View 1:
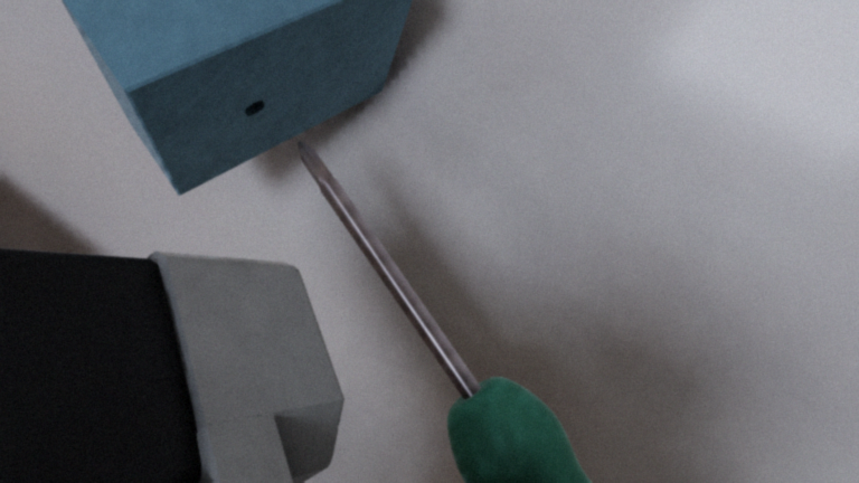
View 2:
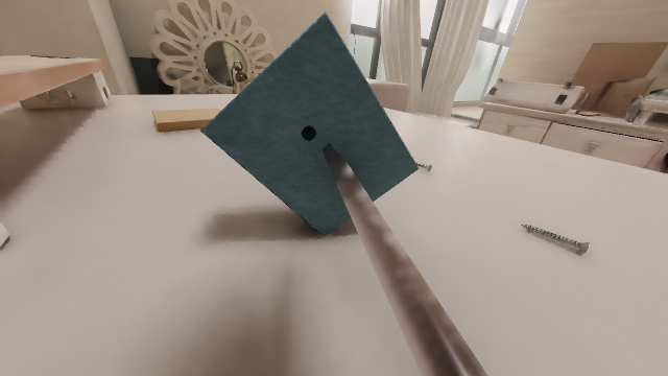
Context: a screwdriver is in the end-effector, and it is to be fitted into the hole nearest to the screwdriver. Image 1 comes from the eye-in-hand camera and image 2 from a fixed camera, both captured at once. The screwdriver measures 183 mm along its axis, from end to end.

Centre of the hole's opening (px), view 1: (254, 108)
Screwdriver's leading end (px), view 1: (298, 142)
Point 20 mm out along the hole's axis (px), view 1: (298, 171)
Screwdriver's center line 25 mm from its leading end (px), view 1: (354, 222)
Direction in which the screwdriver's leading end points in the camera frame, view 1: [-0.58, -0.81, 0.10]
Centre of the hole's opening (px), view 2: (308, 133)
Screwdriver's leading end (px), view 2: (327, 146)
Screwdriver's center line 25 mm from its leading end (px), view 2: (344, 177)
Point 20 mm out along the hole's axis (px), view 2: (314, 150)
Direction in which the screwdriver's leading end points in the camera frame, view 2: [-0.19, -0.47, 0.86]
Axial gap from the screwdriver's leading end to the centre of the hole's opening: 14.7 mm
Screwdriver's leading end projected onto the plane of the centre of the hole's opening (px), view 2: (321, 134)
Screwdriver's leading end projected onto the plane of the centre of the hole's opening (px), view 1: (266, 95)
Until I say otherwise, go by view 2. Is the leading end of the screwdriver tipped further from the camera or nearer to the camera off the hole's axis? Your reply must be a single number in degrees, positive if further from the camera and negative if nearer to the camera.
1
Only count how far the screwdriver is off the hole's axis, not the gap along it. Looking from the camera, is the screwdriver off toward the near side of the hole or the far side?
Far side
